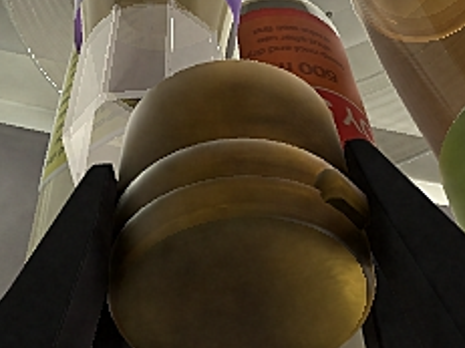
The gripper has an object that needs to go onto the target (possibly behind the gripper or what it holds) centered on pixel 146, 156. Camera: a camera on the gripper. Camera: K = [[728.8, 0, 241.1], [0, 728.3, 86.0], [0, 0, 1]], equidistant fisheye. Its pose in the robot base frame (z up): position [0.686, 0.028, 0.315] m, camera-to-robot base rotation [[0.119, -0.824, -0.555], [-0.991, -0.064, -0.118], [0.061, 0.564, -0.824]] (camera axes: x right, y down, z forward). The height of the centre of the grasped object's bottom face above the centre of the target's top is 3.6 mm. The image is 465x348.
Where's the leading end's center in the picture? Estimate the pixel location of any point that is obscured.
[230, 149]
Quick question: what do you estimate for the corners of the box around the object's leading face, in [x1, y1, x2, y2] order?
[123, 56, 336, 228]
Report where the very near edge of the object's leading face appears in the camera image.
[234, 55]
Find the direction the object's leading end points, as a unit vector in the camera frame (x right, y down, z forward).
[-0.06, -0.53, 0.85]
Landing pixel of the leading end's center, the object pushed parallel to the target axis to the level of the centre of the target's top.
[229, 135]
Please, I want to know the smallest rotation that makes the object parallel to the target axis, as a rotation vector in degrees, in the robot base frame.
[0, -3, 0]
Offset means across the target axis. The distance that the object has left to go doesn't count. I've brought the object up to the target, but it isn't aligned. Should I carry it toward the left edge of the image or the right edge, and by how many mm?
The left edge, 13.6 mm
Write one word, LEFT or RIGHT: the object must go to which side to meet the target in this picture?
LEFT
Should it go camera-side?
No.
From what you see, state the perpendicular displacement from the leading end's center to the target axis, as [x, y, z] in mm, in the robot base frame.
[-5.4, 13.2, 0.0]
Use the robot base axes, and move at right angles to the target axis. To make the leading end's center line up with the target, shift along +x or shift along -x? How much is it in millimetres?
5.4 mm -x
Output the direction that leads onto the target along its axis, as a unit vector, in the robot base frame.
[0.00, 0.00, -1.00]
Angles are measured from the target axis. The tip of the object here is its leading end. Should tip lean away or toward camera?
toward
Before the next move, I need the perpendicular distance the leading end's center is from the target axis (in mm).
14.3
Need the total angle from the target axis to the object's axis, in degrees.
2.6
